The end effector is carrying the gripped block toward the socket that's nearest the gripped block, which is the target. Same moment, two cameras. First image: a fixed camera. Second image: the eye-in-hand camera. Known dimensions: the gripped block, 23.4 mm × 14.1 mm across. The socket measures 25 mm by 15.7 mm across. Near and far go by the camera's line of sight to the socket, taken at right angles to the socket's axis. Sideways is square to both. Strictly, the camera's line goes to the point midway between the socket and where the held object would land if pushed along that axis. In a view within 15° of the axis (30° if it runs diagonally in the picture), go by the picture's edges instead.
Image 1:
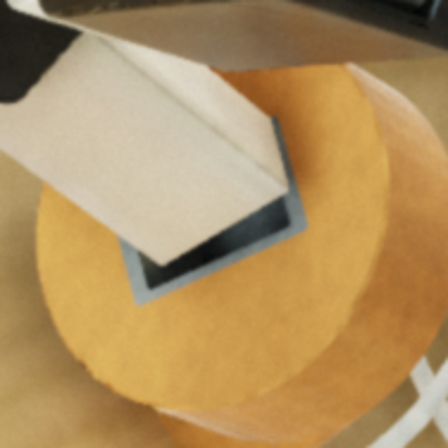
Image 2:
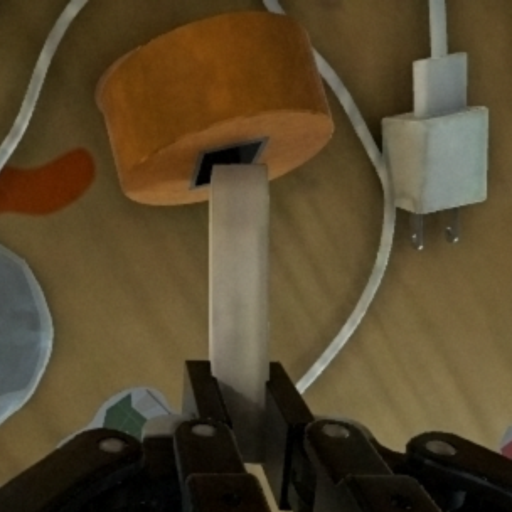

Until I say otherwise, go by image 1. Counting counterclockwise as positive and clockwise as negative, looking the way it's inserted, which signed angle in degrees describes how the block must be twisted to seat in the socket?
-5°

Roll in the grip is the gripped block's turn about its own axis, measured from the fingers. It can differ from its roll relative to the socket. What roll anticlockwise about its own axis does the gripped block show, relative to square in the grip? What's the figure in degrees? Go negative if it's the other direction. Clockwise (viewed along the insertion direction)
6

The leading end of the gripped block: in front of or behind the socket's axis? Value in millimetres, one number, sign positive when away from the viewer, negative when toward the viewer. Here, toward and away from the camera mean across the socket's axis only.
-3.9

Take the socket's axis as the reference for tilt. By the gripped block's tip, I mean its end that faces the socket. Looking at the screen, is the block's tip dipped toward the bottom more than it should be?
Yes

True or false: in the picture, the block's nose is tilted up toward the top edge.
False

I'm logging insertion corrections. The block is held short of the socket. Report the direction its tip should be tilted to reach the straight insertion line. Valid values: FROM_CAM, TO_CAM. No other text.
FROM_CAM

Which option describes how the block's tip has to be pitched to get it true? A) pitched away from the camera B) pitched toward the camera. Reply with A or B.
A

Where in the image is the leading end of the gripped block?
[216, 193]

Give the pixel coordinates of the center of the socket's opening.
[206, 211]

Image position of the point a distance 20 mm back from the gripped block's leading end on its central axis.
[138, 132]

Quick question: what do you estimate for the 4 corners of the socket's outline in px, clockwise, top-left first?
[123, 196], [264, 130], [291, 225], [148, 291]

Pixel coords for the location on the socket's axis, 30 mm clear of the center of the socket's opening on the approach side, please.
[104, 160]

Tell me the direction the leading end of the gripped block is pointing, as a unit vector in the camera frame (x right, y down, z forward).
[0.53, 0.41, 0.75]

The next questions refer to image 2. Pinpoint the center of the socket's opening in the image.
[226, 165]

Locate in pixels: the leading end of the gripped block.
[236, 177]

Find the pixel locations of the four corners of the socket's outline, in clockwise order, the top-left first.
[204, 153], [262, 140], [245, 175], [194, 186]

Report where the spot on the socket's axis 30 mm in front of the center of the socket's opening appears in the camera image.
[253, 267]

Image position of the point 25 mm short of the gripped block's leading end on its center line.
[236, 269]

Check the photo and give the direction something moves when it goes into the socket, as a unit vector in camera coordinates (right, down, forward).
[-0.23, -0.97, 0.12]

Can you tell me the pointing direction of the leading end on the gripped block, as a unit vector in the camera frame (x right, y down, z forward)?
[0.01, -1.00, 0.08]

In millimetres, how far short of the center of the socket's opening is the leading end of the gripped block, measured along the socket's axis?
5.8 mm

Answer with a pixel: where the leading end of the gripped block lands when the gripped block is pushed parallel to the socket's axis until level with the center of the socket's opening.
[231, 158]

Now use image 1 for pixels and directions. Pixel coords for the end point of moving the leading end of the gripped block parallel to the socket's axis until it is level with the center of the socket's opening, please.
[235, 202]

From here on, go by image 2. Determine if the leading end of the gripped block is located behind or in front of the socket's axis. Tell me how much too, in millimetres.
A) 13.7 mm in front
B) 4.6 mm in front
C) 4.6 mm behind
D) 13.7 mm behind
B
